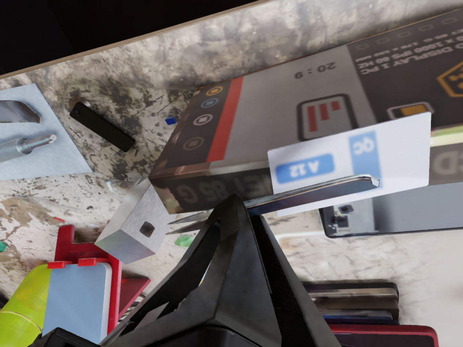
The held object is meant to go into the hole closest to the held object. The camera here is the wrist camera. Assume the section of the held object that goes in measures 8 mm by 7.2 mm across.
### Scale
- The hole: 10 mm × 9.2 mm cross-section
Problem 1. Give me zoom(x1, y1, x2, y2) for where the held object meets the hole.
zoom(100, 170, 200, 270)
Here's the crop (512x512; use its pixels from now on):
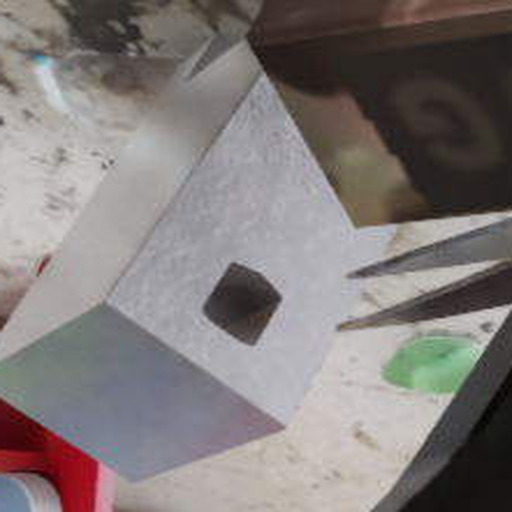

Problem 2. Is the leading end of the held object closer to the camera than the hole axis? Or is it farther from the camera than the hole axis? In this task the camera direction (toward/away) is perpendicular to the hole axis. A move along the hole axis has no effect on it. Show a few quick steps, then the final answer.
Leading end at (342, 302), hole at (243, 302)
Gap along the axis ≈ 17.8 mm
Pushed straight in, it lands at (280, 330)
Its miss has a component of 21.9 px farther from the camera
Scale that way ≈ 6.57 px/mm
Offset = 21.9 / 6.57 = 3.3 mm
=> Farther

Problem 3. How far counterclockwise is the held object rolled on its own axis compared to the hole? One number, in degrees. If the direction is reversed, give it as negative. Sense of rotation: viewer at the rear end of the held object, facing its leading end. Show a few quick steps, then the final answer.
Across its leading end, its midline runs from (336, 331) to (348, 273)
Matched to the hole, that would run from (327, 327) to (358, 278)
So it's rolled about 22° counterclockwise
=> 22

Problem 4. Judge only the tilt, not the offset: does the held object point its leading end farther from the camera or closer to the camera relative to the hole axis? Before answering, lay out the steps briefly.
Leading end at (342, 302)
30 mm back along its center line: (450, 276)
If it were straight, that would be at (466, 247)
The difference has a component of 24.6 px closer to the camera
At about 6.95 px/mm, that's 24.6 / 6.95 = 3.5 mm
Its rear end leans asin(3.5 / 30) = 7° that way, so its leading end points farther from the camera
=> Farther

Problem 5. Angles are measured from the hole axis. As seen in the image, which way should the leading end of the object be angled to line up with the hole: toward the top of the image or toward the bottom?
bottom

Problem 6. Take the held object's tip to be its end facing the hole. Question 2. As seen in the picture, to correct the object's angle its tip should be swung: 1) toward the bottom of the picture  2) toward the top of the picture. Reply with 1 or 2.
1
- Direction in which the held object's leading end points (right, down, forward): [-0.59, 0.25, 0.77]
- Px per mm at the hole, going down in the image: 7.1
